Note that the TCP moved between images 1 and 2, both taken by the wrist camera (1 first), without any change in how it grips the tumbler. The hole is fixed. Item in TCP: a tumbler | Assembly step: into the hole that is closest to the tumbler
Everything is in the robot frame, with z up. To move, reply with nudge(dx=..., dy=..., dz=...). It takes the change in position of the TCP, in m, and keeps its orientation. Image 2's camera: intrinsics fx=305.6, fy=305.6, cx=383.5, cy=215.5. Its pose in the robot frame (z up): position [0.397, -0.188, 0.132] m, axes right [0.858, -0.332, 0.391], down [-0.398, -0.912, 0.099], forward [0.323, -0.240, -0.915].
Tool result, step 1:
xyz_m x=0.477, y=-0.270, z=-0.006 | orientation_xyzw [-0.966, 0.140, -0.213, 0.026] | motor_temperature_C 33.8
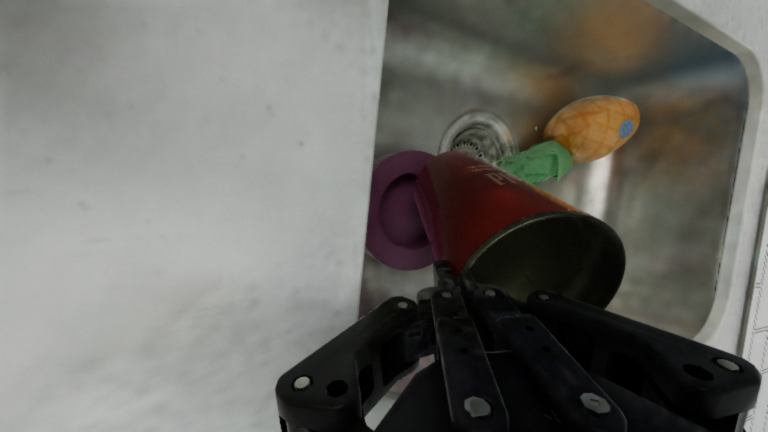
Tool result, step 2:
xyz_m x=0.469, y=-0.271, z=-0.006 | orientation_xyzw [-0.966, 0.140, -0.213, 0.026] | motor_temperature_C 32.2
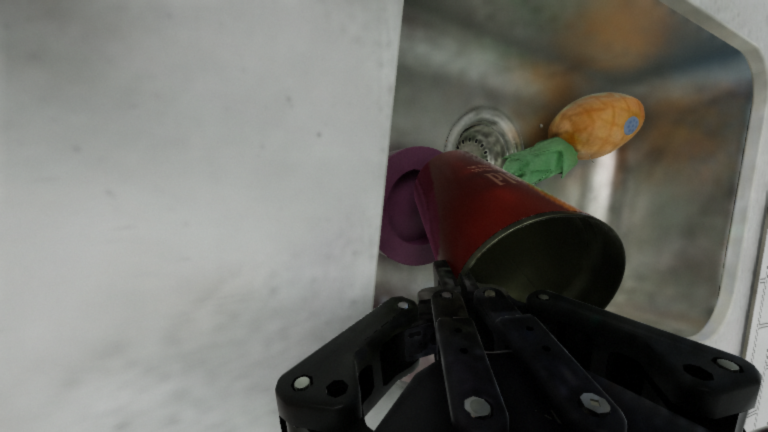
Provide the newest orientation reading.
[-0.966, 0.140, -0.213, 0.026]
